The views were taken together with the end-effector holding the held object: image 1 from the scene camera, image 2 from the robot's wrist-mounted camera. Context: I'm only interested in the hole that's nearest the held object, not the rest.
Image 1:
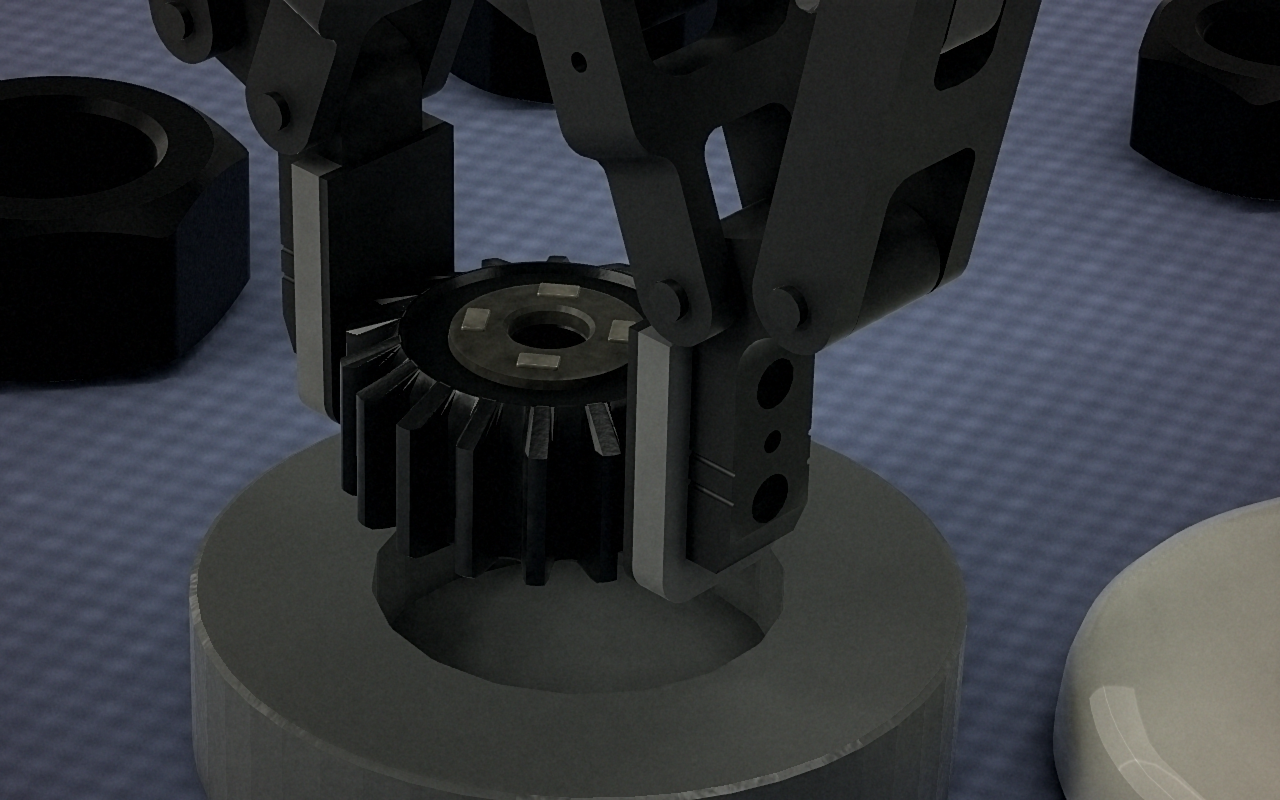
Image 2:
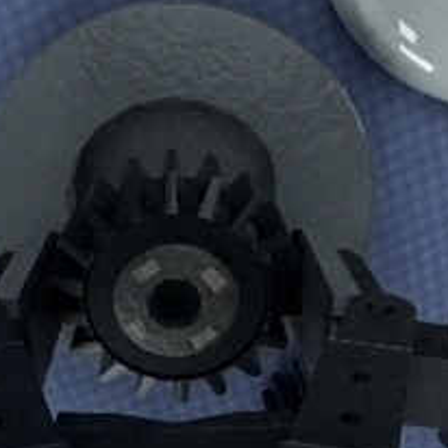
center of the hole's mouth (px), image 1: (579, 579)
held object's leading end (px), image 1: (545, 481)
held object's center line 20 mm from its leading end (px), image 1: (548, 344)
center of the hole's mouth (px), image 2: (174, 206)
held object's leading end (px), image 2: (176, 260)
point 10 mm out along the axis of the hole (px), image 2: (174, 218)
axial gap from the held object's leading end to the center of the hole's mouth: 18 mm
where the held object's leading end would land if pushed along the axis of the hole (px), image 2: (176, 233)
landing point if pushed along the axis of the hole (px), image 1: (542, 601)
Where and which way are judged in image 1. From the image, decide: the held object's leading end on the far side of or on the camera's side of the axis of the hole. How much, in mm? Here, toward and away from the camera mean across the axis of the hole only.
camera's side, 6 mm
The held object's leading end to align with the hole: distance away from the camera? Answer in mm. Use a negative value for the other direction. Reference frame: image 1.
6
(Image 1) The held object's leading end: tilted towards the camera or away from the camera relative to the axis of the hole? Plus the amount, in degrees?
away, 1 deg
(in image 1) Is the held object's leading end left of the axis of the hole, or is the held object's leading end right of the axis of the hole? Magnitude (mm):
left, 5 mm
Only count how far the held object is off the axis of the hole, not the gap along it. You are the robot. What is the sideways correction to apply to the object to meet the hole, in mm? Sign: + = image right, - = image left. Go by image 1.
+5 mm
